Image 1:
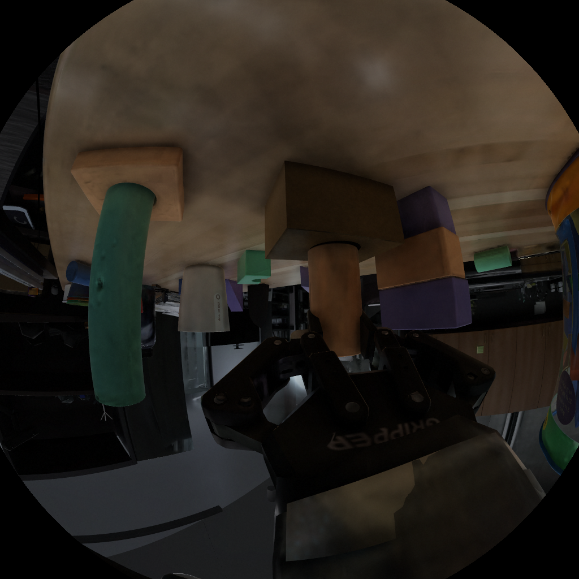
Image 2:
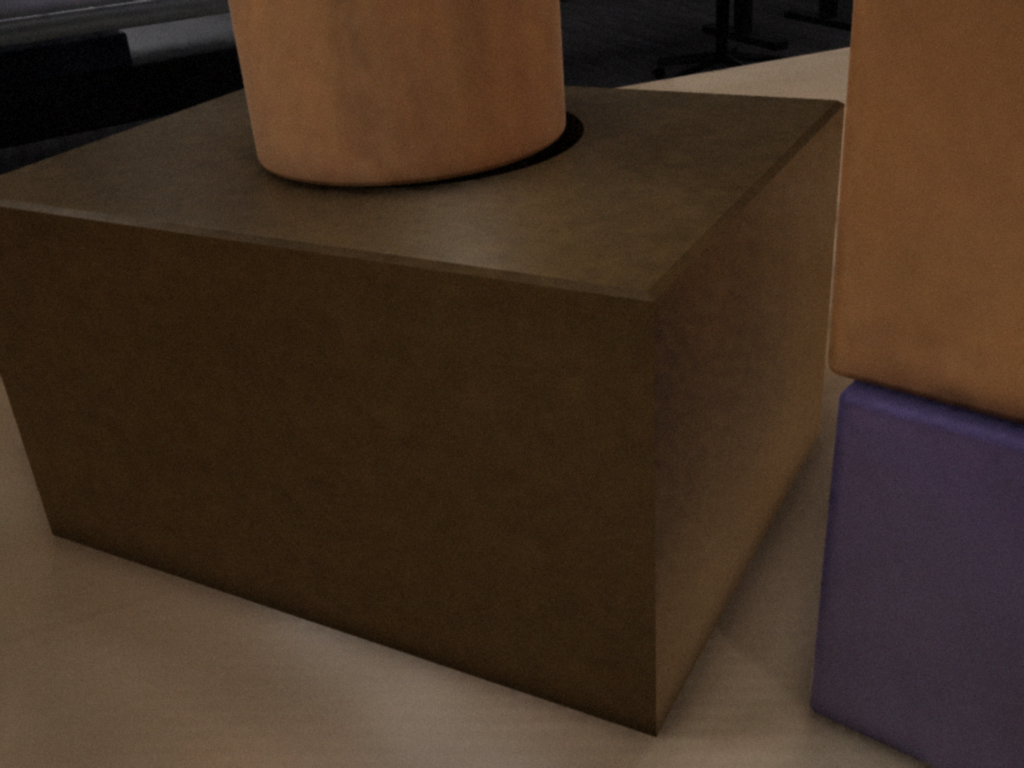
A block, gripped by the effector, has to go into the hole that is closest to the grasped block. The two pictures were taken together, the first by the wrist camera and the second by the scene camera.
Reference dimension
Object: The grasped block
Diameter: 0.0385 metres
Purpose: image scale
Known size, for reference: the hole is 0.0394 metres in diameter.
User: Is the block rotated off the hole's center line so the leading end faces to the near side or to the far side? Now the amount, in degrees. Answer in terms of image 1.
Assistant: 0°
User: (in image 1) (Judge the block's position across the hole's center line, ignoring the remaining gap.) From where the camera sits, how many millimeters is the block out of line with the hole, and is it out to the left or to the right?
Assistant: 2 mm, to the left
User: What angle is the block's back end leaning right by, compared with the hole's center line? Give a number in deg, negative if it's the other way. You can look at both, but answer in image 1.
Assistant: -1
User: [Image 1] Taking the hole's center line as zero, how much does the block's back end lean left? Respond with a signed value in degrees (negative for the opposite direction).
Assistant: +1
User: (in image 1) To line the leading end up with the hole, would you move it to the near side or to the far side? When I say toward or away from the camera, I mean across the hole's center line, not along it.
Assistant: Near side
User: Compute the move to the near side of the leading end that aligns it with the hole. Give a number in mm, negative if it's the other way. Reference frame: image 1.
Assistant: +2
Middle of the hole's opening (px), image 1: [334, 249]
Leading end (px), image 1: [332, 250]
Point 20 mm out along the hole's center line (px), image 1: [337, 275]
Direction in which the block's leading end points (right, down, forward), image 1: [-0.02, -0.99, 0.13]
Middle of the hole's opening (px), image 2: [429, 137]
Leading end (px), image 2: [413, 139]
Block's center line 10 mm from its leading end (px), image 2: [403, 56]
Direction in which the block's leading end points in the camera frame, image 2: [0.08, 0.88, 0.47]
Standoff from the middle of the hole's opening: 0 mm
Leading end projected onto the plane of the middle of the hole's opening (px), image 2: [414, 142]
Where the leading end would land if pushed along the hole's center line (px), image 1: [332, 250]
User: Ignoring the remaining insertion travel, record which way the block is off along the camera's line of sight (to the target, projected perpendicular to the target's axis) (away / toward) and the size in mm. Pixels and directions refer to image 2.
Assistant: Toward, 2 mm
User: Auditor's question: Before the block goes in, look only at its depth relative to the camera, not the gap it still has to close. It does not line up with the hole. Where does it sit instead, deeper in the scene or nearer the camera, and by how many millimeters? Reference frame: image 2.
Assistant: Nearer the camera, 2 mm
